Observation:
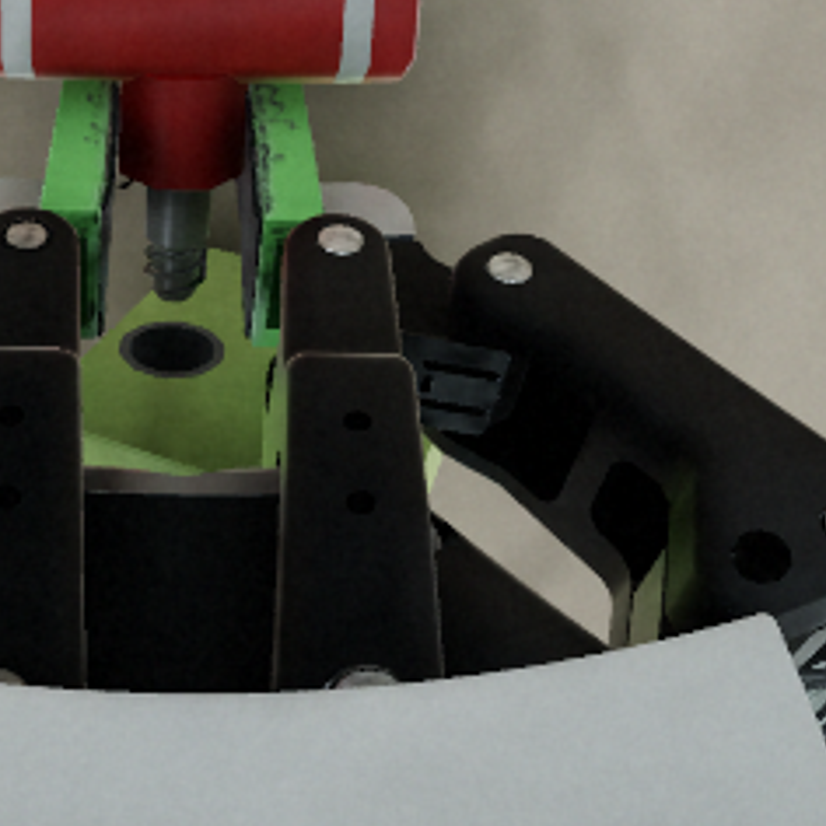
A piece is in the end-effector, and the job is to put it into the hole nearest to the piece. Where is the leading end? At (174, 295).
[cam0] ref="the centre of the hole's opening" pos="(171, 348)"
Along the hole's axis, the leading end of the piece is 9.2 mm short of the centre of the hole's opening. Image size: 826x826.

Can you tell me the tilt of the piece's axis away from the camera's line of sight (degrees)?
58.3°
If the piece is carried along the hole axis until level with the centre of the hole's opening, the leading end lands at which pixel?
(171, 342)
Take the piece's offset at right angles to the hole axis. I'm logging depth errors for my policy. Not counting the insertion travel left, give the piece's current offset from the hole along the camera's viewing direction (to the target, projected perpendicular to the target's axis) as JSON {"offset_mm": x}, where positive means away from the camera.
{"offset_mm": 1.8}
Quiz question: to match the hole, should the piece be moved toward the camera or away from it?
Toward it
